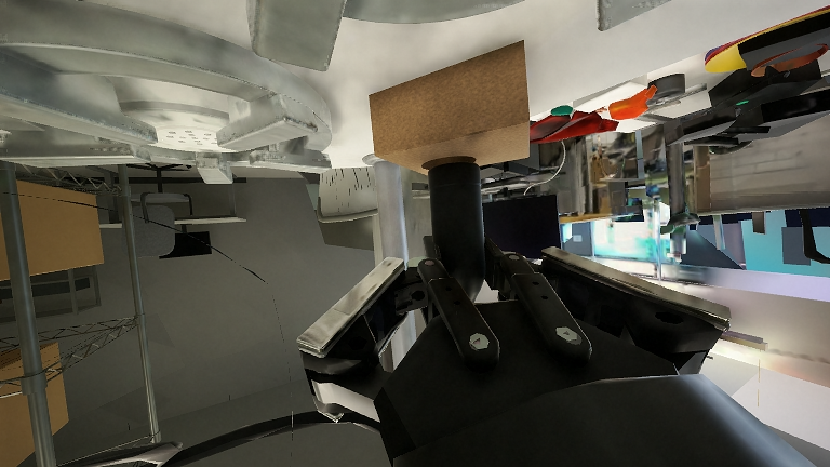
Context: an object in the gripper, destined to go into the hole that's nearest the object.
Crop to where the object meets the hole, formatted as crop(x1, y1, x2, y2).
crop(360, 130, 550, 320)
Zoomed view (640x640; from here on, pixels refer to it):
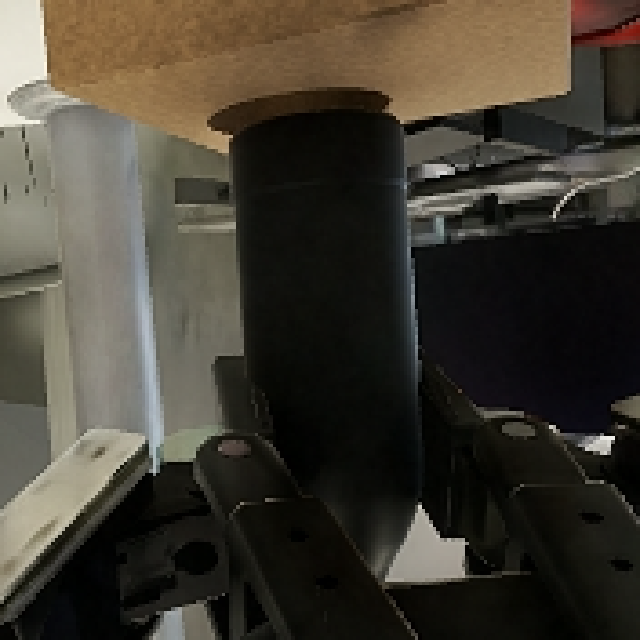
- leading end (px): [313, 128]
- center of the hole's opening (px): [298, 114]
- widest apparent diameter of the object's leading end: 175 px
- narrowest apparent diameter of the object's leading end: 39 px
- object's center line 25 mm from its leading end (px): [323, 265]
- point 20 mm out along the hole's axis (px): [307, 220]
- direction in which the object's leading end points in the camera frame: [-0.07, -1.00, -0.02]
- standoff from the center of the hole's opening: 3.8 mm
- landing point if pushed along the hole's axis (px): [312, 107]
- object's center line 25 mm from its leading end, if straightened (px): [325, 265]
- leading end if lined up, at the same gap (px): [299, 134]

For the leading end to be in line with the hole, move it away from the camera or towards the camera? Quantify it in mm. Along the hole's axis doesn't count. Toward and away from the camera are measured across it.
Hard to tell from this view: probably between 6.0 mm towards and 7.0 mm away. I'd look again from closer, or from another side.

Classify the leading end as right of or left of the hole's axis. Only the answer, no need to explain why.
right

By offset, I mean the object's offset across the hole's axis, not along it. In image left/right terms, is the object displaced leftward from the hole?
No

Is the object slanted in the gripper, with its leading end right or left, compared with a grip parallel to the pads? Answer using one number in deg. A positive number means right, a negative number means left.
-1
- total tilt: 2 degrees
